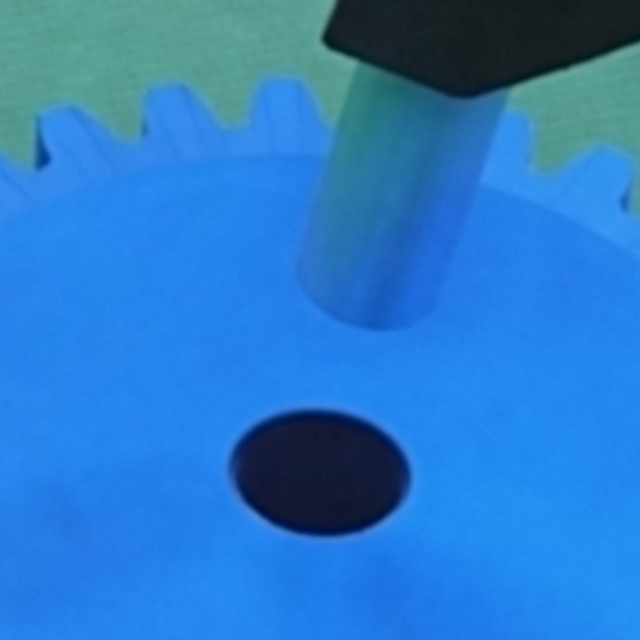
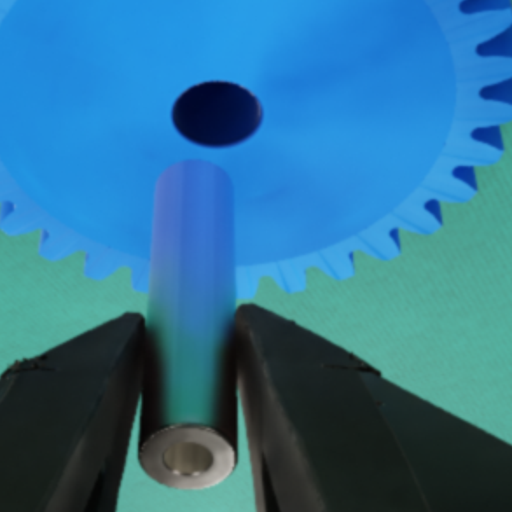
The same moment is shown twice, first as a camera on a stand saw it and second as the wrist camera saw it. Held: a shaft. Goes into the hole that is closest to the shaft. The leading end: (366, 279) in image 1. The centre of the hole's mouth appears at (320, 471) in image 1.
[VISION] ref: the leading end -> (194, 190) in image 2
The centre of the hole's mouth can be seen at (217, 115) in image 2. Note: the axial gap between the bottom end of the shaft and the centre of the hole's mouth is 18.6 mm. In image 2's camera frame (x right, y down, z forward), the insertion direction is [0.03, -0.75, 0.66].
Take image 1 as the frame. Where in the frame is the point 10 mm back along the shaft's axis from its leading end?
(395, 190)
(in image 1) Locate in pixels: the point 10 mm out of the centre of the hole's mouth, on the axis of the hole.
(329, 382)
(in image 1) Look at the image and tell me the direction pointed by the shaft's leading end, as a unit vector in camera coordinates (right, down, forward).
[-0.22, 0.67, 0.71]
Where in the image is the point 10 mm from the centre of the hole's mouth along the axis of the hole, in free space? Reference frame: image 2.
(216, 158)
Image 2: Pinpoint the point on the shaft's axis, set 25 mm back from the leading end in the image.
(191, 300)
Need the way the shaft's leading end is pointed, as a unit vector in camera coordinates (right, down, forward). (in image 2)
[0.04, -0.64, 0.77]
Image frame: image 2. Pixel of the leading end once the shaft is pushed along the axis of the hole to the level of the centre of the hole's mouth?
(196, 107)
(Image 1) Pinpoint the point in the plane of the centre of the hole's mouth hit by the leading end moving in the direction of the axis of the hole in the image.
(349, 446)
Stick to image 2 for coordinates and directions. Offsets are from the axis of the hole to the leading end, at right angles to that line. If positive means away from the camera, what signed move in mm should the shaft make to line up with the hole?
+1.8 mm
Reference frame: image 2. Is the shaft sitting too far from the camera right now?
No
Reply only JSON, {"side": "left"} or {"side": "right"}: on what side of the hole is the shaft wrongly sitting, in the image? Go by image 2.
{"side": "left"}
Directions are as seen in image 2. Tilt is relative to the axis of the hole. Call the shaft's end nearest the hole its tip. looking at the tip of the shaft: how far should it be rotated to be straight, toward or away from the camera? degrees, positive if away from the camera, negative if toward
-9°
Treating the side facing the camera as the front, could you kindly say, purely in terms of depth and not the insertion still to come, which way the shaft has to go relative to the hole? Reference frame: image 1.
Toward the front
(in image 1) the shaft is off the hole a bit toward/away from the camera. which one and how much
away, 3.2 mm
